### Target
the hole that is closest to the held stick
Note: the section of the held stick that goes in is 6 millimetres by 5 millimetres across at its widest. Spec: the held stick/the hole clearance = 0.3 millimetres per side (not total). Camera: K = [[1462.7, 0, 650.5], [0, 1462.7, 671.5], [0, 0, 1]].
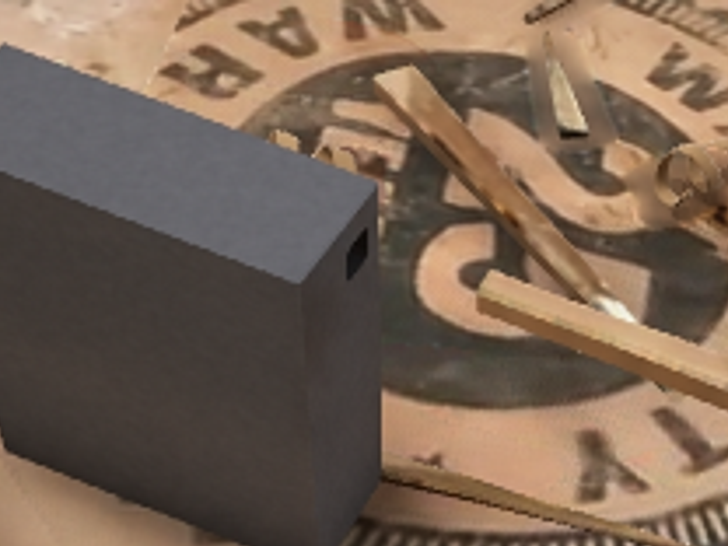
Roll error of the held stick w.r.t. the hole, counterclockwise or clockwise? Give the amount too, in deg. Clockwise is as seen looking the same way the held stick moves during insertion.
Can't tell exactly from this view: somewhere between 28 deg clockwise and 7 deg counterclockwise. I'd look again from closer, or from another side.

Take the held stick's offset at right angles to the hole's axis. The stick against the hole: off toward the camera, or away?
toward the camera

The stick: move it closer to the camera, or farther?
Farther

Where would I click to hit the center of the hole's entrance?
[357, 254]

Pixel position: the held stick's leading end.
[484, 290]

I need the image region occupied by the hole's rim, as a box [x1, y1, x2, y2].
[346, 227, 368, 280]

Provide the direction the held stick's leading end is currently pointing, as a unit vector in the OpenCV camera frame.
[-0.92, -0.37, 0.09]

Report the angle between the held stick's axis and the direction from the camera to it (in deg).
74

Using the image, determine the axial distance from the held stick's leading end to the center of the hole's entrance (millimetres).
20.7

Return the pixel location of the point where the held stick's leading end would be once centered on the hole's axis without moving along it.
[496, 306]

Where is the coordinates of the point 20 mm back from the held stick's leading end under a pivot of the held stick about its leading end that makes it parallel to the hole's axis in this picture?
[626, 344]

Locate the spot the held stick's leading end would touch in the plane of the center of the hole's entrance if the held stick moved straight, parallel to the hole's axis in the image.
[339, 236]
